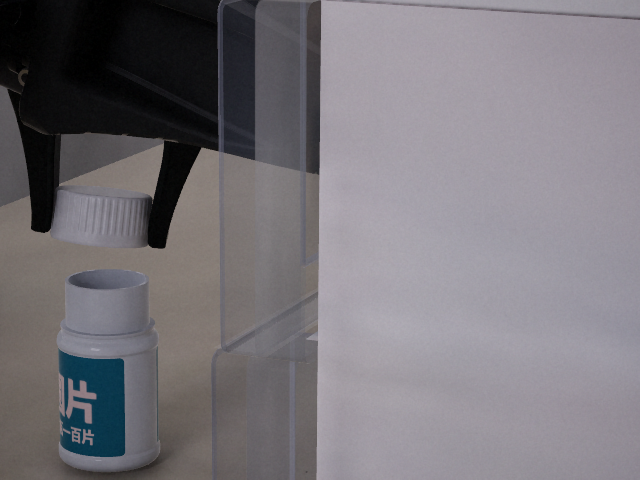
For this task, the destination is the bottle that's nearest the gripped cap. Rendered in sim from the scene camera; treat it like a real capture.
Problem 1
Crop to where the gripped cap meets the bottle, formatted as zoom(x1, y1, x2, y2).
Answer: zoom(10, 180, 180, 350)
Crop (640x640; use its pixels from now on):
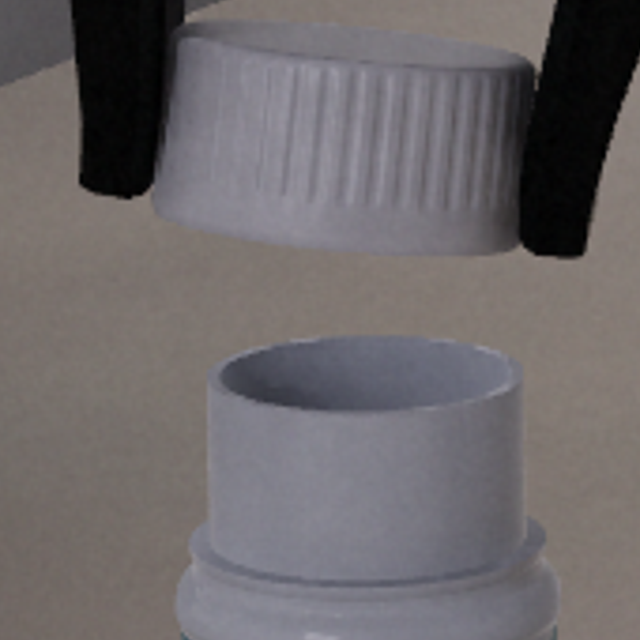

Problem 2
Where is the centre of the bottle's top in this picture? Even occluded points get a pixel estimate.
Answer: (365,373)

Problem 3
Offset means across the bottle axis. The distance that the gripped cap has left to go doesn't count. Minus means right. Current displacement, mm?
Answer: 2.6 mm

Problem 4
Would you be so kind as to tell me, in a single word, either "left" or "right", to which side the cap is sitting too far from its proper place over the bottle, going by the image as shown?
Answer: left

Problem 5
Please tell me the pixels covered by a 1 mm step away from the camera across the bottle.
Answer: 2.6

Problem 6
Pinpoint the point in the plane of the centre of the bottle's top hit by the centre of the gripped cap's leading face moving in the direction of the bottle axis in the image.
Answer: (338,381)

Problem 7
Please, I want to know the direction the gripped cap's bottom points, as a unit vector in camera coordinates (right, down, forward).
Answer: [-0.11, 0.99, 0.11]

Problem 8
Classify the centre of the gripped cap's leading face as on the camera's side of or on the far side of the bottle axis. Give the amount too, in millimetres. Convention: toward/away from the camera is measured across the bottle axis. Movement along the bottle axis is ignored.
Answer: Camera's side, 2.9 mm

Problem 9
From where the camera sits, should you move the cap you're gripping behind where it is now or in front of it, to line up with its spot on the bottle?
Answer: Behind

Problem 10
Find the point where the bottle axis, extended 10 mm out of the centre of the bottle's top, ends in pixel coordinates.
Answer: (364,274)

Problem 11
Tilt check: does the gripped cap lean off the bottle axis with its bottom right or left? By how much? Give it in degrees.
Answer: Left, 6 deg

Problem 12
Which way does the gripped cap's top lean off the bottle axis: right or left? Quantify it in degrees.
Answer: Right, 6 deg

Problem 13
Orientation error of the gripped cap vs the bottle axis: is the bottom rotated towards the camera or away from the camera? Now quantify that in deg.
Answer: Towards, 6 deg

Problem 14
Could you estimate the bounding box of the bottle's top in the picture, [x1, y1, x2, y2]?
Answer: [207, 334, 523, 414]

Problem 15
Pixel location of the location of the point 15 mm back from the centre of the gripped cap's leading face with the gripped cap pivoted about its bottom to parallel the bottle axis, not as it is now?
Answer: (334,76)

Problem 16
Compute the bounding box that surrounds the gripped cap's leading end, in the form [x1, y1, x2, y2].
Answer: [150, 199, 521, 257]

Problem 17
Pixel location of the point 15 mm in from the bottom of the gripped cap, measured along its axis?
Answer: (351,74)
